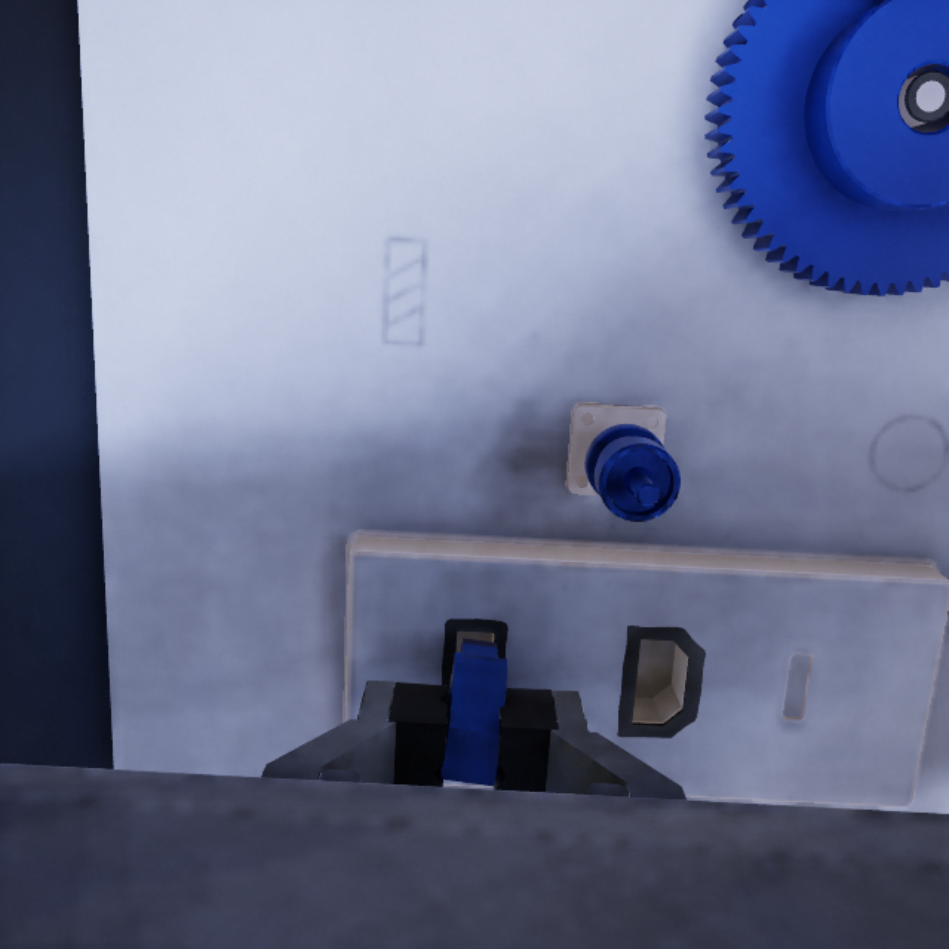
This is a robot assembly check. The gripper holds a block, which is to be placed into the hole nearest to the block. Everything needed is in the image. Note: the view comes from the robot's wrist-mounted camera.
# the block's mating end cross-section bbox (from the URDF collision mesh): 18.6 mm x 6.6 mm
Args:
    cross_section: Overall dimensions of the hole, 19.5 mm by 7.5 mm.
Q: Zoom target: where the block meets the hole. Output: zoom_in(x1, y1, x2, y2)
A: zoom_in(340, 580, 590, 830)
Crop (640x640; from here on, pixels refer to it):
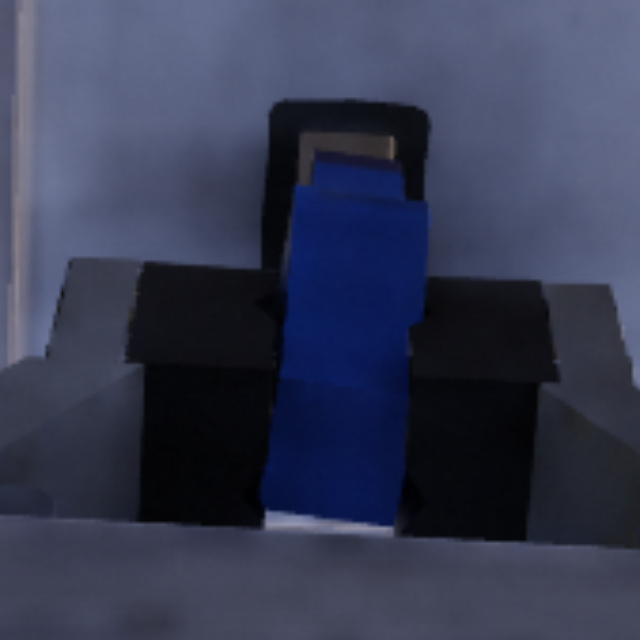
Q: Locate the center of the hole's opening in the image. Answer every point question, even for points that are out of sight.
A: [341, 249]
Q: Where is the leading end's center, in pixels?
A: [339, 266]
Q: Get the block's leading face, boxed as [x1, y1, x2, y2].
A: [278, 148, 401, 380]
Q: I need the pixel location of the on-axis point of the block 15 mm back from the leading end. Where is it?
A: [339, 368]
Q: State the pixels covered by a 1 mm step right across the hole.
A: 12.9
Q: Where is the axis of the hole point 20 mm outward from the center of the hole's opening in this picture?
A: [340, 381]
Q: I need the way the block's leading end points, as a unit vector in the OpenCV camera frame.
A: [0.00, -0.25, 0.97]
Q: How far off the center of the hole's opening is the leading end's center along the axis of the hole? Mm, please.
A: 4 mm
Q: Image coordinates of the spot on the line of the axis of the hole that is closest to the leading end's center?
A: [341, 274]
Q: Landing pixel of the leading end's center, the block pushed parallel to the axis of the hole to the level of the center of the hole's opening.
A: [339, 240]
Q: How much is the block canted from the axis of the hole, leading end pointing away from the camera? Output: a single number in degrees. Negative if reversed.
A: -1
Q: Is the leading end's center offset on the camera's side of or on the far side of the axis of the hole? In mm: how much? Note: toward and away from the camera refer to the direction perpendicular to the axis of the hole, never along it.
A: Camera's side, 1 mm
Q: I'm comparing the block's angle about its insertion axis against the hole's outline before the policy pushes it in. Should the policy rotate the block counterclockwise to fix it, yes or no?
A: Yes.
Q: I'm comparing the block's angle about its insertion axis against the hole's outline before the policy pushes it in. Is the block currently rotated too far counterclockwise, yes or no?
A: No.
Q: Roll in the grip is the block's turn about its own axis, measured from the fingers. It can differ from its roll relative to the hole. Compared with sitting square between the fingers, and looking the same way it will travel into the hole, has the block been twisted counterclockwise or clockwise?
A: clockwise
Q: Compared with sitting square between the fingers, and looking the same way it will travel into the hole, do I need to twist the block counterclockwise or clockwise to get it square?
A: counterclockwise
